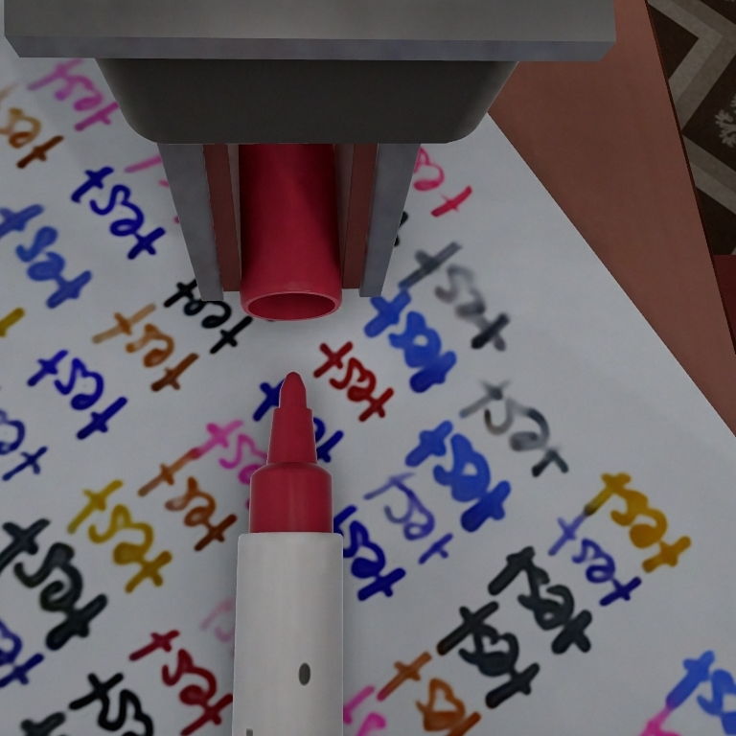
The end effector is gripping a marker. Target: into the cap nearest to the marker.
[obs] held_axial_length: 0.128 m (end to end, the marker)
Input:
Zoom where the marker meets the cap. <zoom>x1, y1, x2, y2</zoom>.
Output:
<zoom>140, 190, 460, 510</zoom>
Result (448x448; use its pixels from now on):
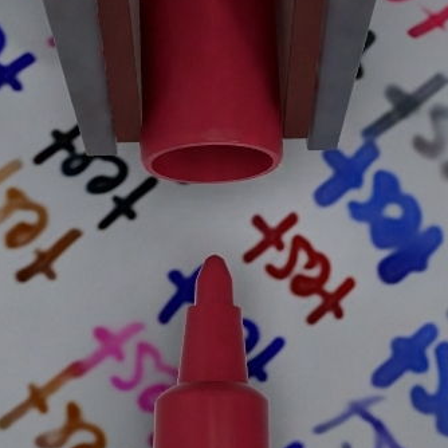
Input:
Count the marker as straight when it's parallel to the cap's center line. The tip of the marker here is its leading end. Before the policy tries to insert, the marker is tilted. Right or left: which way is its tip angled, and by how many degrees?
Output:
Right, 3 degrees
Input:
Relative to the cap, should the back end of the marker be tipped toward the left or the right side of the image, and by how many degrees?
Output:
Toward the right side, 3 degrees
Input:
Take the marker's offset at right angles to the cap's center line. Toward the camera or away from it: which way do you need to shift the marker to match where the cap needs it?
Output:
Toward
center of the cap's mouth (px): (212, 164)
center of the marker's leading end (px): (215, 253)
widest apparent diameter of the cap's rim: 122 px
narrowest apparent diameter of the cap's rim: 37 px
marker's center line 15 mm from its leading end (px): (213, 378)
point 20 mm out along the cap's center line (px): (219, 337)
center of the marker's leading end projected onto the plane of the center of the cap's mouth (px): (212, 183)
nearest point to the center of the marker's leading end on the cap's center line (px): (215, 237)
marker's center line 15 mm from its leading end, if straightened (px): (219, 378)
